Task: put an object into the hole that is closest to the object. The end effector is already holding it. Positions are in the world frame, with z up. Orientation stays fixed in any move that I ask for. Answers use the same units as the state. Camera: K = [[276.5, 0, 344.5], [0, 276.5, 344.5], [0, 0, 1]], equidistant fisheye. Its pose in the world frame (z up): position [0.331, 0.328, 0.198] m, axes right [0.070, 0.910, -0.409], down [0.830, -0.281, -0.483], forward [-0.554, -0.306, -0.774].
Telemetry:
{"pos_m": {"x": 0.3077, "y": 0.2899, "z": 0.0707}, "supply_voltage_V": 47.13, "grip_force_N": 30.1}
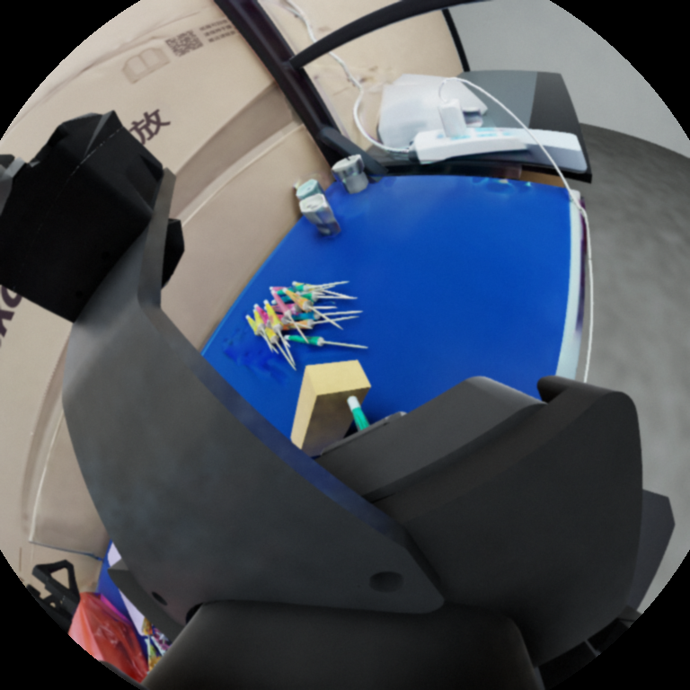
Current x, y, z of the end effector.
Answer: {"x": 0.3077, "y": 0.2899, "z": 0.0707}
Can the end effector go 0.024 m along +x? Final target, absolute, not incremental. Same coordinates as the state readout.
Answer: {"x": 0.3317, "y": 0.2899, "z": 0.0707}
